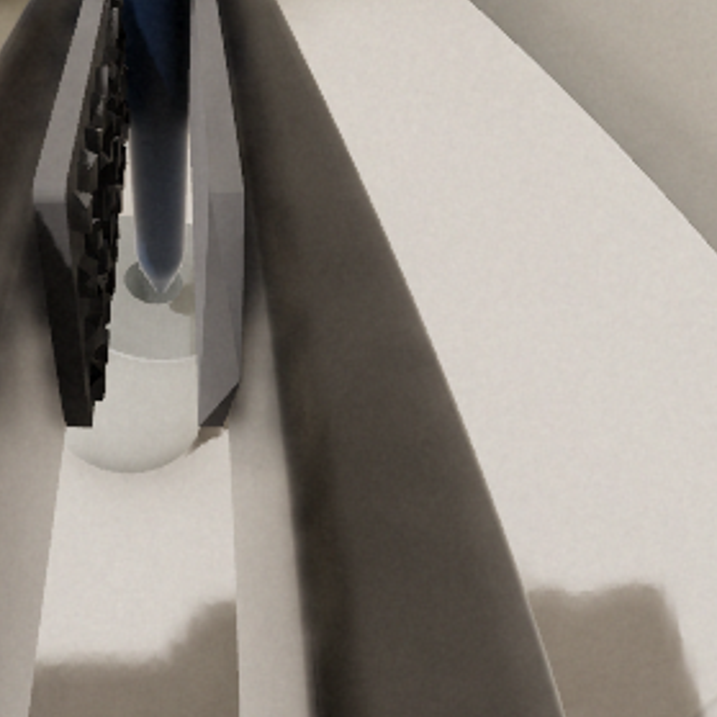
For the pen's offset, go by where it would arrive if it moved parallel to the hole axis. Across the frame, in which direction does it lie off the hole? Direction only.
right

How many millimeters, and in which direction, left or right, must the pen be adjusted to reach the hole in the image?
1.7 mm, left

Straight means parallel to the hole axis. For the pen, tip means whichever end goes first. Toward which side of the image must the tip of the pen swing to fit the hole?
Left

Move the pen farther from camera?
Yes

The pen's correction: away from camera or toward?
Away from the camera.

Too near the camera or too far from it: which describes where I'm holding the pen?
Too near the camera.

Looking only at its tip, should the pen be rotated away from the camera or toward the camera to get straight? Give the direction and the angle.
Toward the camera, 10°

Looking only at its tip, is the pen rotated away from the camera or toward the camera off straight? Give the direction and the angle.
Away from the camera, 10°
